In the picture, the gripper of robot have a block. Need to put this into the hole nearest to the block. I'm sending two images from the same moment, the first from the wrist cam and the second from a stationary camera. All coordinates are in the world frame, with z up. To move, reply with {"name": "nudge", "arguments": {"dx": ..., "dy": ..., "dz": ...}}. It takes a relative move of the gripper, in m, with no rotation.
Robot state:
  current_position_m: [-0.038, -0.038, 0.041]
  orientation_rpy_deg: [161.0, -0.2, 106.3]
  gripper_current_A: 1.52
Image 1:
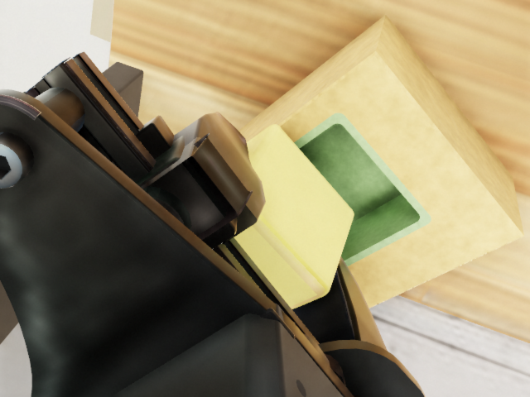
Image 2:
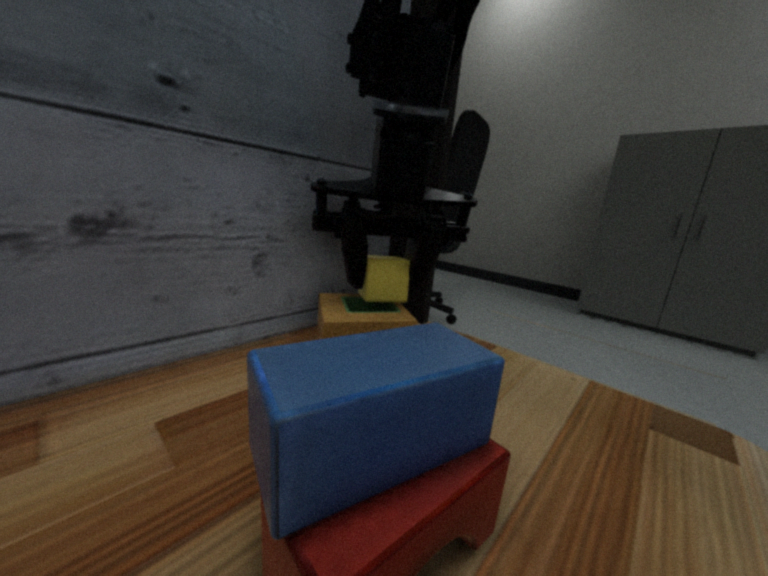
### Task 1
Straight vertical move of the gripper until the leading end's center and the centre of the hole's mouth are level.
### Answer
{"name": "nudge", "arguments": {"dx": 0.000, "dy": 0.000, "dz": -0.002}}

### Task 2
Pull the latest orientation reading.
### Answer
[161.0, -0.2, 106.3]

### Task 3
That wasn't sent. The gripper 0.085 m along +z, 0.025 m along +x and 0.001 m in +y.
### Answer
{"name": "nudge", "arguments": {"dx": 0.025, "dy": 0.001, "dz": 0.085}}
